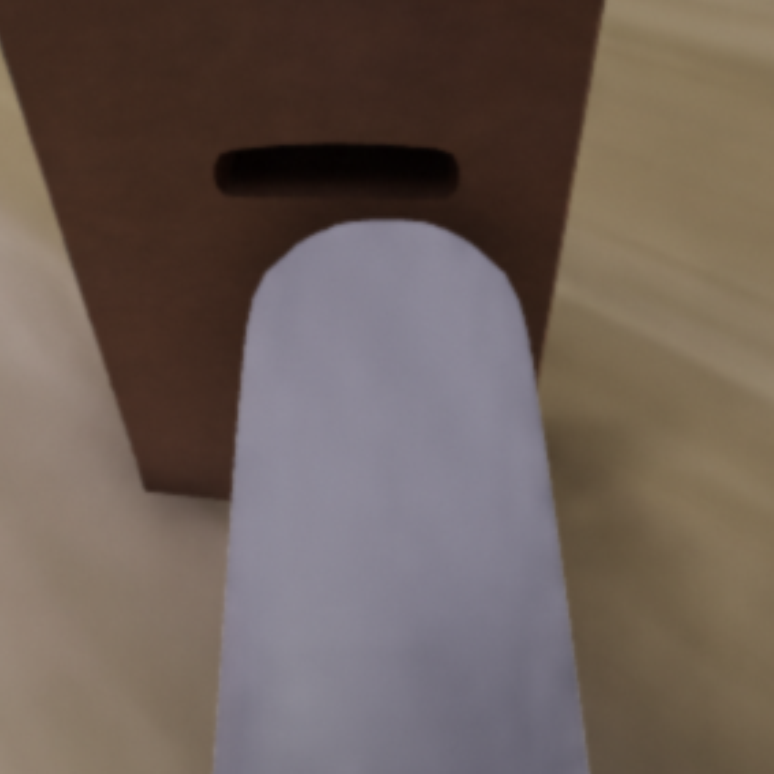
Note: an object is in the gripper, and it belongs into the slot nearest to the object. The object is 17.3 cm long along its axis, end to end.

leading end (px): (387, 226)
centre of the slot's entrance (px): (331, 171)
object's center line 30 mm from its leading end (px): (380, 616)
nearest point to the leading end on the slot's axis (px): (321, 268)
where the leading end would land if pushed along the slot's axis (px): (389, 129)
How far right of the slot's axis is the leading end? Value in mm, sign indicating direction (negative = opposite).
5.0
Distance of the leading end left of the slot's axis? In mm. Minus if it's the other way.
-5.0
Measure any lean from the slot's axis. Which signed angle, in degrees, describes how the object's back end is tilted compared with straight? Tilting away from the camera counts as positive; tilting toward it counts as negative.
+5°
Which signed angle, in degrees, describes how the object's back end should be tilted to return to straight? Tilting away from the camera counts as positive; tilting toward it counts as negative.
-5°
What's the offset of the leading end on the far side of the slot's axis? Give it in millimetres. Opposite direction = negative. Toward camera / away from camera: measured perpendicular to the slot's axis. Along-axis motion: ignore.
-5.3
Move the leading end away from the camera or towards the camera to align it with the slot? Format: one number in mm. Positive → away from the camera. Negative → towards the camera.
5.3
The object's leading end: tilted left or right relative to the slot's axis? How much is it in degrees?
left, 1°
